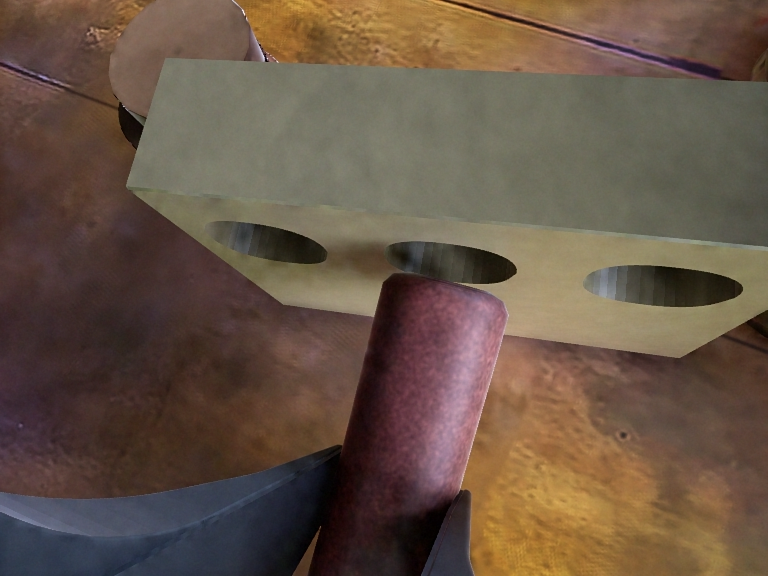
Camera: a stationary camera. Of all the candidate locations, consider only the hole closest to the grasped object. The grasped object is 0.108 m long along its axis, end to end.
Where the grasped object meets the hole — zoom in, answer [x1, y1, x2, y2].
[210, 106, 680, 576]
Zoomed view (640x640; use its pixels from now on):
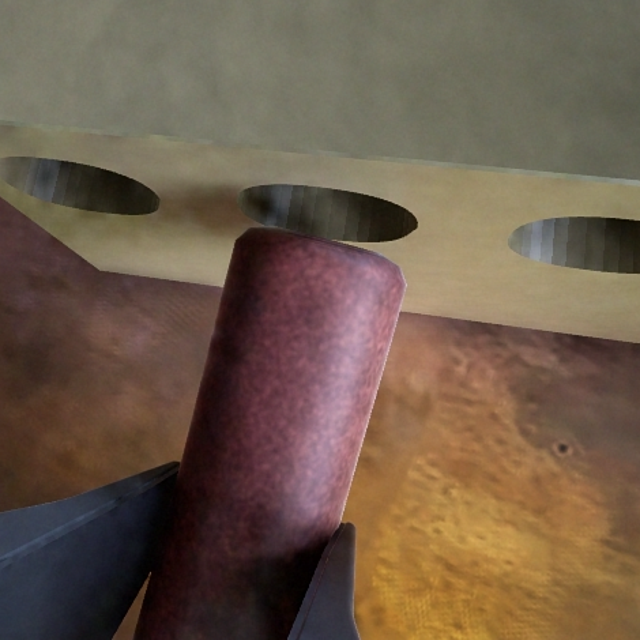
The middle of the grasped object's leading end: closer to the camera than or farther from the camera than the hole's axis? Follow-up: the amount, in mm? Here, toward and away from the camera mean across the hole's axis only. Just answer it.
closer, 4.1 mm
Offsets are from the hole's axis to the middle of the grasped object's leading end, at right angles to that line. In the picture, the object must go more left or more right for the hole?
More left
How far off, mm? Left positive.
-0.8 mm
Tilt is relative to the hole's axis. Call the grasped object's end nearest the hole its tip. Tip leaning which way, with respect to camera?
Toward the camera.
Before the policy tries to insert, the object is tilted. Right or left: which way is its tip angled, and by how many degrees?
Right, 6 degrees
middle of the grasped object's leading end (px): (326, 240)
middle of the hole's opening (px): (325, 216)
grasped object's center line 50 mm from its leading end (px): (257, 499)
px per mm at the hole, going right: 5.2
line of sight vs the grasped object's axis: 89°
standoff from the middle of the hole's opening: 5.9 mm
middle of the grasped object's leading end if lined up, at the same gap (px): (321, 245)
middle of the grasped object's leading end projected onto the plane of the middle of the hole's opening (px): (330, 210)
